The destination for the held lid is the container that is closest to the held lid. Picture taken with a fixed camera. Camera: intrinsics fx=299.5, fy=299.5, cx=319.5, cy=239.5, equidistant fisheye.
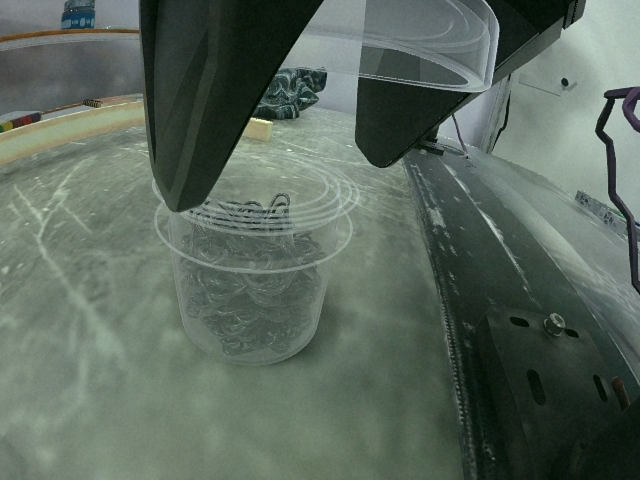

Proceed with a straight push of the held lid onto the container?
No. Tilt the held lid's back end 2° to the right and 3° toward the viewer, pivoting on its lower end. Move the held lid 15.1 mm to the left and 18.7 mm away from the viewer. Then guide it straight on.
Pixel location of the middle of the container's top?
[257, 174]
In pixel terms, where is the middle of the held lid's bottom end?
[338, 62]
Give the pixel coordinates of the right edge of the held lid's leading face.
[466, 92]
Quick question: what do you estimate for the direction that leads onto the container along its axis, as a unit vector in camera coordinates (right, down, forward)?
[-0.17, 0.85, 0.51]
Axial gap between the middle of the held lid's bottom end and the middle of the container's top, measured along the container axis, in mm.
32.9 mm
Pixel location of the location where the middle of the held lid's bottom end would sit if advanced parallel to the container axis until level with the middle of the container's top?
[312, 208]
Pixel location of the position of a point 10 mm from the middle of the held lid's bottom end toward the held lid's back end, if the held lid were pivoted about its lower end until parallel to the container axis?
[347, 16]
